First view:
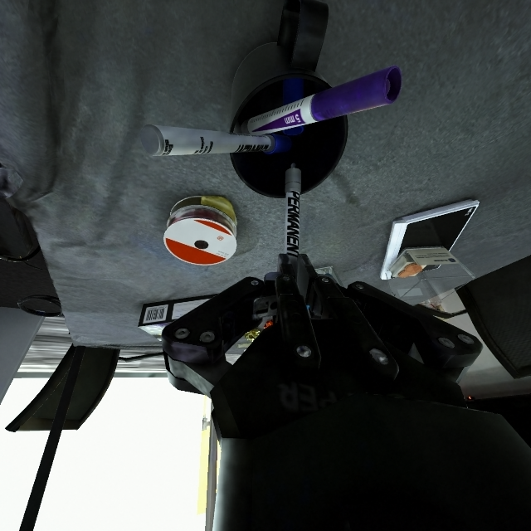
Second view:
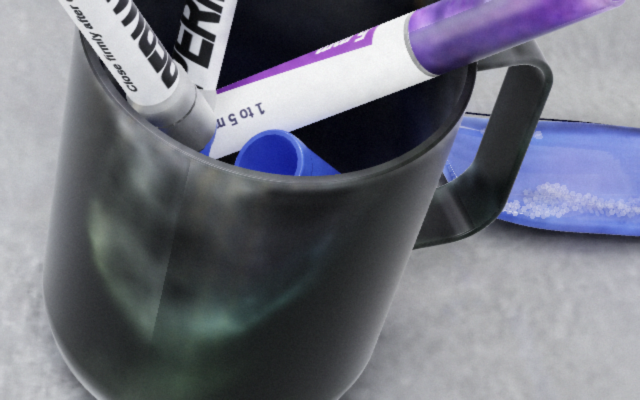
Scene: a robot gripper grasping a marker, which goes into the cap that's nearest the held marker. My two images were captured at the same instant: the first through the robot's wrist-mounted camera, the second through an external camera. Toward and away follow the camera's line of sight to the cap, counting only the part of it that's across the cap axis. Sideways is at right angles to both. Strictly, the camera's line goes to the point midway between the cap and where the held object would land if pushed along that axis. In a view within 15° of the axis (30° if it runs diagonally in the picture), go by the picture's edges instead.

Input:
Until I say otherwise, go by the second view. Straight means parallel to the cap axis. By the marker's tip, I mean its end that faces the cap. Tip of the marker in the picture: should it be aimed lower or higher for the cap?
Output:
higher

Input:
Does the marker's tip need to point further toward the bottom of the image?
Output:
No

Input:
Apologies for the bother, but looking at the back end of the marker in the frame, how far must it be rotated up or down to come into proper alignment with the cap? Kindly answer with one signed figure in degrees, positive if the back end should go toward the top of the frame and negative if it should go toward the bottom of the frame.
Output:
-11.9°

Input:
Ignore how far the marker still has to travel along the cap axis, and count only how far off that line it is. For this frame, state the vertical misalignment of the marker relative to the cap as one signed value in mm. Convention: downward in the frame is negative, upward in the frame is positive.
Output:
-5.1 mm

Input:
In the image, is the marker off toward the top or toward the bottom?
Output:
Bottom
